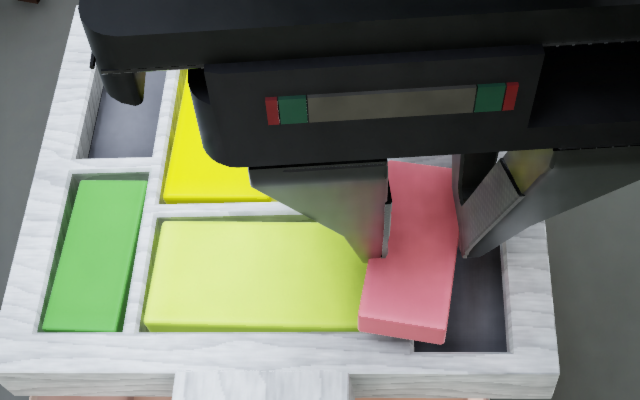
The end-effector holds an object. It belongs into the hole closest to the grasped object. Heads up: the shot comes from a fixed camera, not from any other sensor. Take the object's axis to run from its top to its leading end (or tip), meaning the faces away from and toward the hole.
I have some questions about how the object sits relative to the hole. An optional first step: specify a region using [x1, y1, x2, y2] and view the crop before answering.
[250, 90, 550, 390]
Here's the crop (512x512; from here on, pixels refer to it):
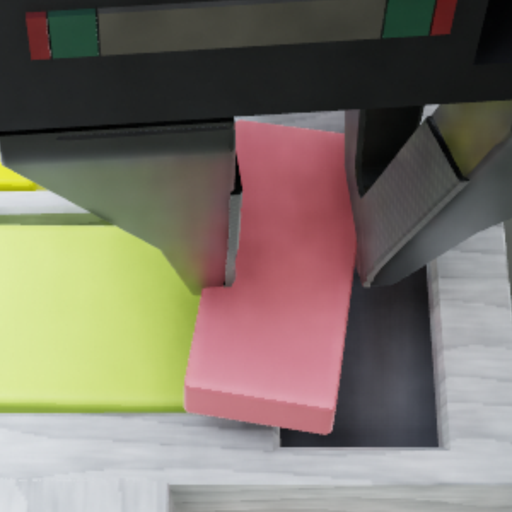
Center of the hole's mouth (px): [354, 290]
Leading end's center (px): [279, 283]
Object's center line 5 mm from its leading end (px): [281, 264]
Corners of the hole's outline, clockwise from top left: [272, 151], [426, 147], [447, 447], [275, 447]
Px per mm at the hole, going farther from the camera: 6.5
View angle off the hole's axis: 27°
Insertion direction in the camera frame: [0.11, 0.51, 0.85]
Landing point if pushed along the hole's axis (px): [280, 301]
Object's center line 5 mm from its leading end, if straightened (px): [278, 266]
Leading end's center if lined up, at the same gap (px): [355, 272]

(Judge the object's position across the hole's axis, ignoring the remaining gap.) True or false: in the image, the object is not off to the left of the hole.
False

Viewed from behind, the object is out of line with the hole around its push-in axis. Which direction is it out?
Clockwise

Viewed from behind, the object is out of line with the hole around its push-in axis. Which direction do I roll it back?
Counterclockwise

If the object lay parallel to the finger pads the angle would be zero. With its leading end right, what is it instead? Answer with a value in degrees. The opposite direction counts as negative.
0

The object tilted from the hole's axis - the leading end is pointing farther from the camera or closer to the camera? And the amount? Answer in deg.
Closer, 4°

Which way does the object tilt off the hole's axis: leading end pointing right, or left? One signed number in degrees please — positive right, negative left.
-4

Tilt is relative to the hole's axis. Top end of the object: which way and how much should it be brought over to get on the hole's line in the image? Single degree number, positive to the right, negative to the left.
-4°

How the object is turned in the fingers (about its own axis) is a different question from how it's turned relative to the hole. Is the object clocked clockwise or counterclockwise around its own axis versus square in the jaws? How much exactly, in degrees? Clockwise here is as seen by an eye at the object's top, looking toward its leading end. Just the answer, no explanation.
Clockwise, 14°

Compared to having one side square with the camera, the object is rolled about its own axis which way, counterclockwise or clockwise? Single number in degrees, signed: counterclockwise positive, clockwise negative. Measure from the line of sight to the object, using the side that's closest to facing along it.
-3

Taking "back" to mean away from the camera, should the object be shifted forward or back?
back

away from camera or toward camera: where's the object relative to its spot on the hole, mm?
toward camera, 1.7 mm
